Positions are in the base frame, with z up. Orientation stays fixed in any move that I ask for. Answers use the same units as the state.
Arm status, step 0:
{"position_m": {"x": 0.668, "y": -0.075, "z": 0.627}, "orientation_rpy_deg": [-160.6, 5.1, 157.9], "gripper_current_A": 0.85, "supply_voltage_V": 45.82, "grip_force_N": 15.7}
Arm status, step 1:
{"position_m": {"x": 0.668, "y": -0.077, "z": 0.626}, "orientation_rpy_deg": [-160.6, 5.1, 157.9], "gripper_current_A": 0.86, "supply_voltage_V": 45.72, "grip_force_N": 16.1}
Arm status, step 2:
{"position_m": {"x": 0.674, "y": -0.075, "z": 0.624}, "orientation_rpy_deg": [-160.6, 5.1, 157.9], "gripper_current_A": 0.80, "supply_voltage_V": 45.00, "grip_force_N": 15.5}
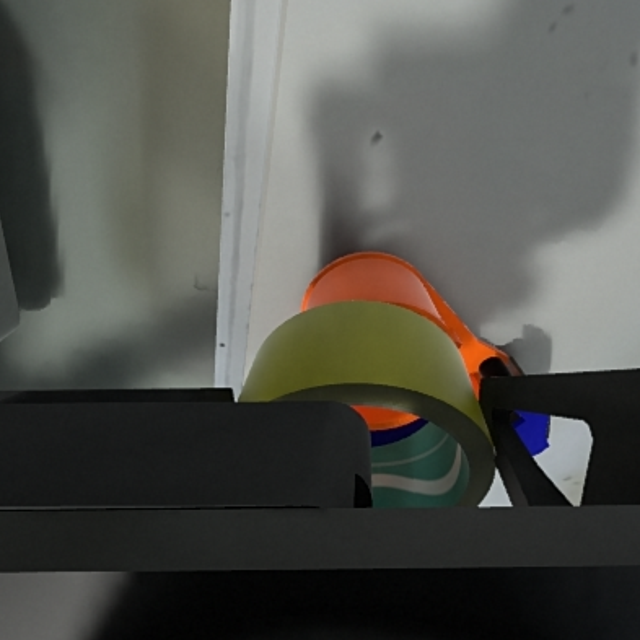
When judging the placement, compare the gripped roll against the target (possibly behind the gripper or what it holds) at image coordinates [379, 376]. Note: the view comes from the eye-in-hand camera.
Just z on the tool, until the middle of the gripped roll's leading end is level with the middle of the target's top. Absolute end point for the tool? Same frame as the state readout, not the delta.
{"x": 0.674, "y": -0.075, "z": 0.617}

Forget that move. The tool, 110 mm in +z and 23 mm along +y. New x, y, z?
{"x": 0.674, "y": -0.052, "z": 0.734}
